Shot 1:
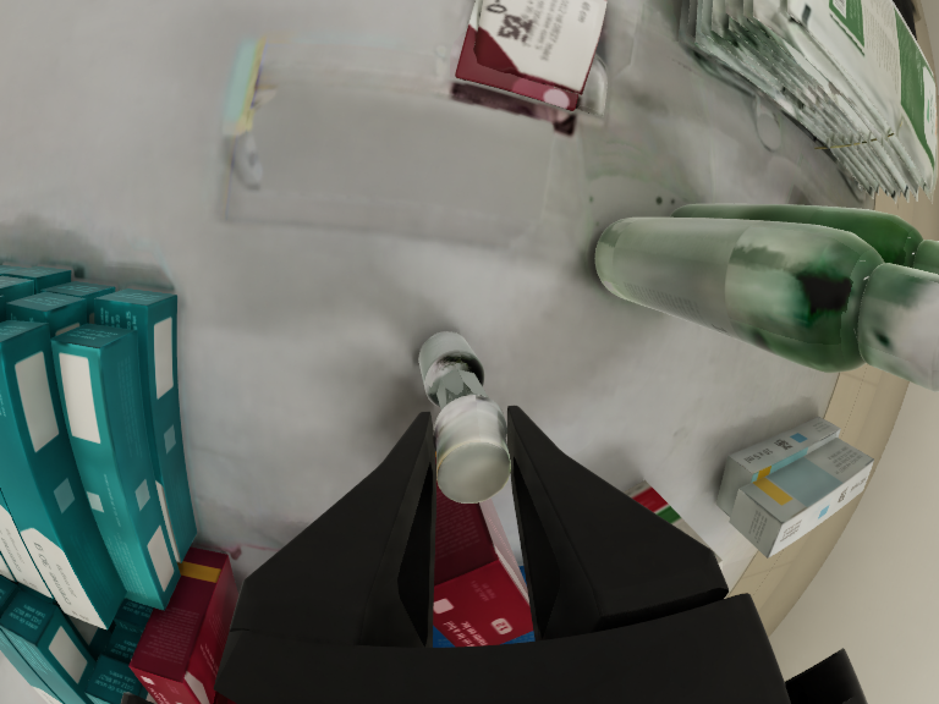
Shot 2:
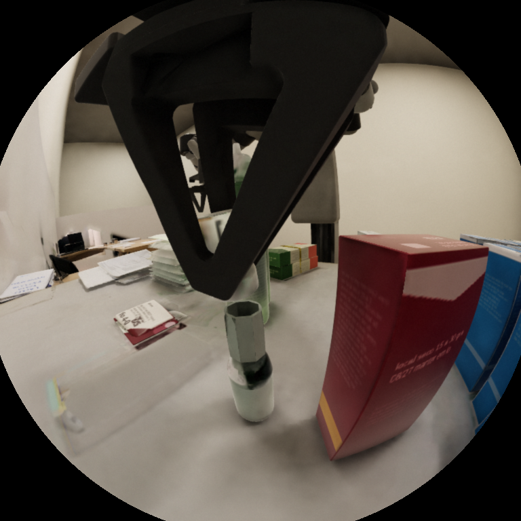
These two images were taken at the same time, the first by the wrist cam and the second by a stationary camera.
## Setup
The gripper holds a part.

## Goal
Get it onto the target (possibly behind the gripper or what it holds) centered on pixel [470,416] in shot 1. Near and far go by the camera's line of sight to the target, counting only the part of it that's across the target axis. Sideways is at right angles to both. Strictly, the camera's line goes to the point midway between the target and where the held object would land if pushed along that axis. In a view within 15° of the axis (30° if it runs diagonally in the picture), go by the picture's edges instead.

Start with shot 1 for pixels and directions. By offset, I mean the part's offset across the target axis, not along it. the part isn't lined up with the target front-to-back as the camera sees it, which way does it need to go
back, away from the camera
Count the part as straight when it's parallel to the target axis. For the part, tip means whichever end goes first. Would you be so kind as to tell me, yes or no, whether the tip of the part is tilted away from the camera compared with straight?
Yes
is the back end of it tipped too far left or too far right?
left
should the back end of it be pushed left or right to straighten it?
right
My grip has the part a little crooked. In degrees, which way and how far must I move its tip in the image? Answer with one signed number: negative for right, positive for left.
6°
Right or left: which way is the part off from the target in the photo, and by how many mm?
Left, 2 mm
